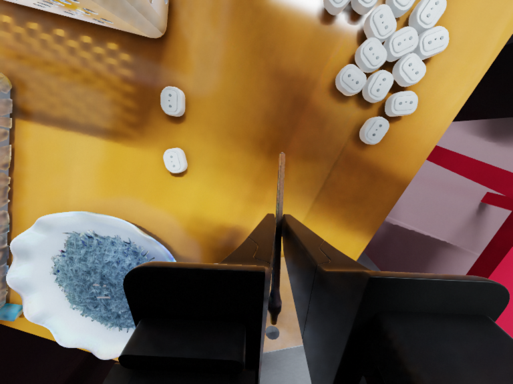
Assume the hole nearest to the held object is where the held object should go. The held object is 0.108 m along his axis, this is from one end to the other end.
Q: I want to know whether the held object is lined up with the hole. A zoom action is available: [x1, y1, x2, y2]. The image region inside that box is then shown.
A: [220, 260, 320, 360]
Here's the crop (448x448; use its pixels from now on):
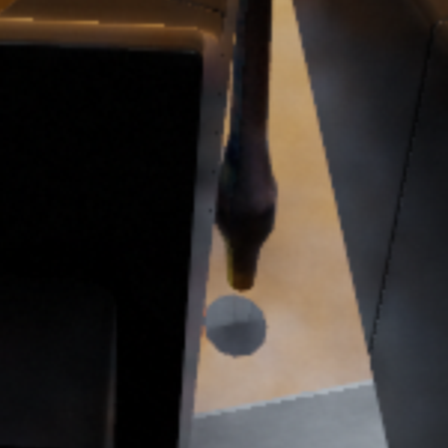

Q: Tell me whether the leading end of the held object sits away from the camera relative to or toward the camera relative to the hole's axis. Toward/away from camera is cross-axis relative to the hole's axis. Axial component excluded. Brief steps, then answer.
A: Leading end at (240, 279), hole at (235, 324)
Gap along the axis ≈ 11.5 mm
Pushed straight in, it lands at (236, 339)
Its miss has a component of 14.5 px toward the camera
Scale that way ≈ 6.59 px/mm
Offset = 14.5 / 6.59 = 2.2 mm
So: Toward

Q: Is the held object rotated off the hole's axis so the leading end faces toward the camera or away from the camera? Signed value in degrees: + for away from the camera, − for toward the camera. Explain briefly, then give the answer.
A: Leading end at (240, 279)
30 mm back along its center line: (250, 95)
If it were straight, that would be at (253, 107)
The difference has a component of 12.3 px away from the camera
At about 5.35 px/mm, that's 12.3 / 5.35 = 2.3 mm
Its tail end leans asin(2.3 / 30) = 4° that way, so its leading end points toward the camera
So: -4

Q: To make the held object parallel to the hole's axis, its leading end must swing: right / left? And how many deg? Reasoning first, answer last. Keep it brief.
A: Leading end at (240, 279)
30 mm back along its center line: (250, 95)
If it were straight, that would be at (253, 107)
The difference has a component of 4.4 px left
At about 7.47 px/mm, that's 4.4 / 7.47 = 0.6 mm
Its tail end leans asin(0.6 / 30) = 1° that way, so its leading end points right
So: Left, 1°

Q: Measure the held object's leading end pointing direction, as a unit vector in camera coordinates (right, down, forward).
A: [-0.03, 0.98, 0.20]

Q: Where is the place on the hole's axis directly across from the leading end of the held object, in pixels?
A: (239, 265)

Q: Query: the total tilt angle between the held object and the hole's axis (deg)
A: 5°
